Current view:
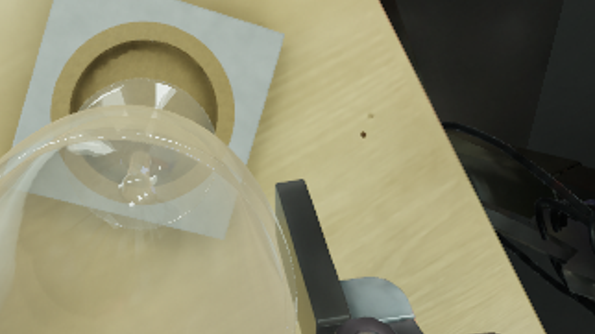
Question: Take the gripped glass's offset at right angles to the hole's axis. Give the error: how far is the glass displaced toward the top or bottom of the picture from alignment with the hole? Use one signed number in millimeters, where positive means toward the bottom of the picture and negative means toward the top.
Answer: +20 mm
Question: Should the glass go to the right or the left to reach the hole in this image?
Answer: The right
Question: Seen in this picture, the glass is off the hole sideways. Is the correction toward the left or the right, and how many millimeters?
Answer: Toward the right, 3 mm
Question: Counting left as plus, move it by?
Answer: -3 mm
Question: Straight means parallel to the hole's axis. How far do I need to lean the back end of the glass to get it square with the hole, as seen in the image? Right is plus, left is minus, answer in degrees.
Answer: 8°
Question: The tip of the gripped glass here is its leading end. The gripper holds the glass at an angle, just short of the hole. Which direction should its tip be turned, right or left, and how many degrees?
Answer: Left, 8 degrees
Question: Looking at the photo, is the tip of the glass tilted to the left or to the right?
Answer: To the right.
